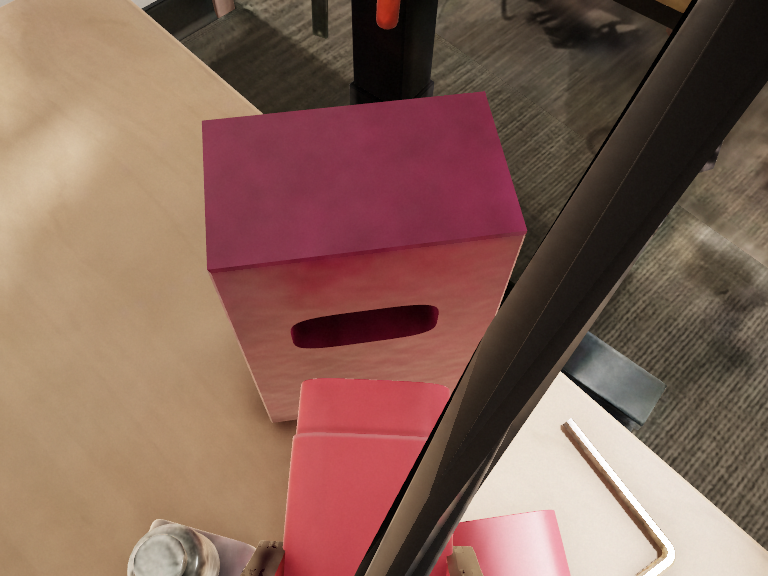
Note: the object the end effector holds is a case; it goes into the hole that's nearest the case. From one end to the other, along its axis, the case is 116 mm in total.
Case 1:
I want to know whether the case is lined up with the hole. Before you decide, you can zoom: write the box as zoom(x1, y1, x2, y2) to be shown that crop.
zoom(190, 256, 510, 576)
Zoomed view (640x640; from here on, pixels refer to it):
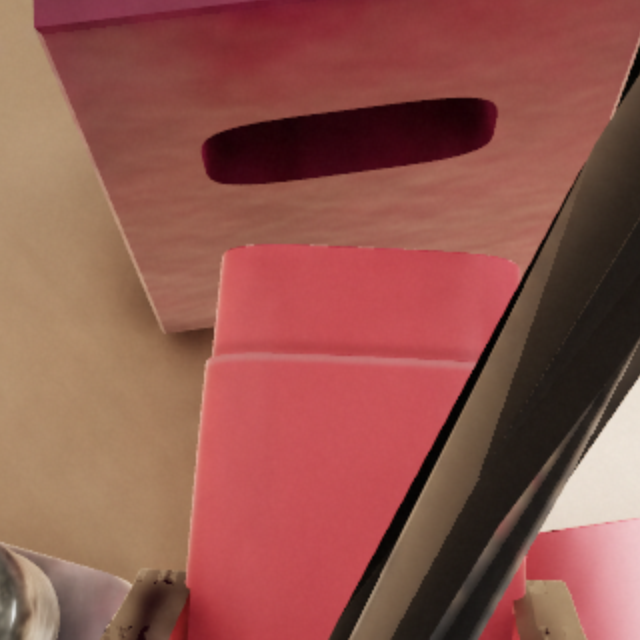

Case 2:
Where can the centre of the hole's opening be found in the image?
[351, 142]

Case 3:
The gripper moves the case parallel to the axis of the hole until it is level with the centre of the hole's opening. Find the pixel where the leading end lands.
[351, 142]

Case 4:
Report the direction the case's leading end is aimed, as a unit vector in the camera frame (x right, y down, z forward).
[0.04, -0.88, 0.47]

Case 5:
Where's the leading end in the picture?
[371, 271]

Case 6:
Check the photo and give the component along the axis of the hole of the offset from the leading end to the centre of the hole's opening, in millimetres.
19.7 mm

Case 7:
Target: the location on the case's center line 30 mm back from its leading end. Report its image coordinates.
[359, 497]

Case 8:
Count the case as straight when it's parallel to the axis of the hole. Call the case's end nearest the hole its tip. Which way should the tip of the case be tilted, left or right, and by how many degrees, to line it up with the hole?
Left, 11 degrees

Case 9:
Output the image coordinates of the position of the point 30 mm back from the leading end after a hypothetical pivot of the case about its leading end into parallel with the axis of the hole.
[406, 494]

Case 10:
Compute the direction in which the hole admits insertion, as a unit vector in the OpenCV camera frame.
[-0.15, -0.87, 0.47]
